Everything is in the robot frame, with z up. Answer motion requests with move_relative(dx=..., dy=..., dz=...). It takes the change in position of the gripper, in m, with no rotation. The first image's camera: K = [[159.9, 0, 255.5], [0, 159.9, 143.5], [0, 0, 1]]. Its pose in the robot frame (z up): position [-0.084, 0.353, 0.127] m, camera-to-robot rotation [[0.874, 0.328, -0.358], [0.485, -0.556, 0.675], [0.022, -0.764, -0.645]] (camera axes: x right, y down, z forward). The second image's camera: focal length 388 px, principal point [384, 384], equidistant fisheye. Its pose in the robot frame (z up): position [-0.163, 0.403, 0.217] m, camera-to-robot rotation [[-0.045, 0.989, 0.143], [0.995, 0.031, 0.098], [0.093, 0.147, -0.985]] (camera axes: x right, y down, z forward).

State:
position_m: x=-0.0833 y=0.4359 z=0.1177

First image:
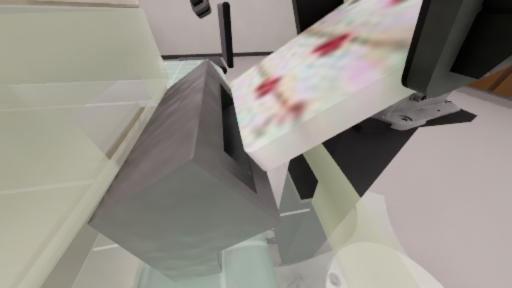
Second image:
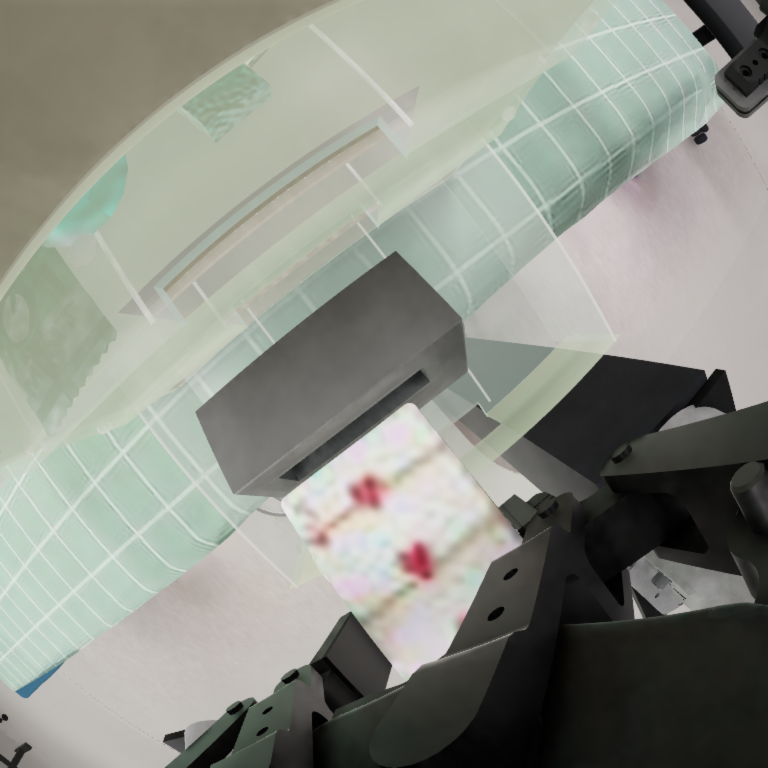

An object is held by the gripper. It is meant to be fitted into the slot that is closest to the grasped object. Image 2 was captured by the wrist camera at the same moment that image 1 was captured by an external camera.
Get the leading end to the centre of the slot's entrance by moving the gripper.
move_relative(dx=-0.0080, dy=0.0032, dz=-0.0043)
